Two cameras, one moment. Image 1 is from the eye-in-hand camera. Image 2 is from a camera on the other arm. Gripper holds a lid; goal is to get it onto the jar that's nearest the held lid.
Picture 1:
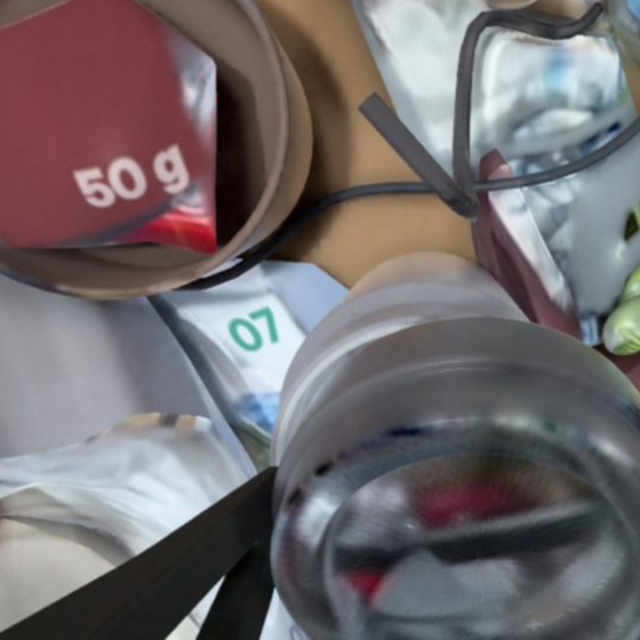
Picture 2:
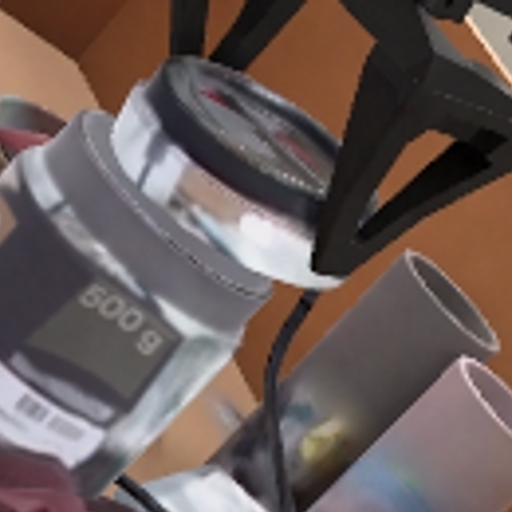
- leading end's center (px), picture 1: (477, 472)
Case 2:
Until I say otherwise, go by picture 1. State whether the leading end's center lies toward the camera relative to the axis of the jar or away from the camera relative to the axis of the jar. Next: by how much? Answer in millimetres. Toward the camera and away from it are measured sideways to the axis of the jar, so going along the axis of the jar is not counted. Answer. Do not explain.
toward, 4.0 mm
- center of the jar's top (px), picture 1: (425, 462)
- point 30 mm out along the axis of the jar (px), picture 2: (241, 136)
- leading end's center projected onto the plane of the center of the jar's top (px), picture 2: (207, 234)
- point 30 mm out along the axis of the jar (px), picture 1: (423, 540)
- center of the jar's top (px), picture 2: (180, 203)
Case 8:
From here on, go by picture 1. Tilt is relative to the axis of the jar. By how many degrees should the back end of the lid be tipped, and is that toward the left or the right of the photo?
5°, toward the right.
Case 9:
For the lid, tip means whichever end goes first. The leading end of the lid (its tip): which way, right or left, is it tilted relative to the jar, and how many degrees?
Right, 5°
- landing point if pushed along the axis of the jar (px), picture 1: (473, 445)
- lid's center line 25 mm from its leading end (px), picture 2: (271, 139)
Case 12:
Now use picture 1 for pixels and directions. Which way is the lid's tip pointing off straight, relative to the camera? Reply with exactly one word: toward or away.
toward
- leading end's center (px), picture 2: (234, 205)
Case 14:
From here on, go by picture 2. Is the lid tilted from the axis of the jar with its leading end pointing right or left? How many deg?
right, 12 degrees
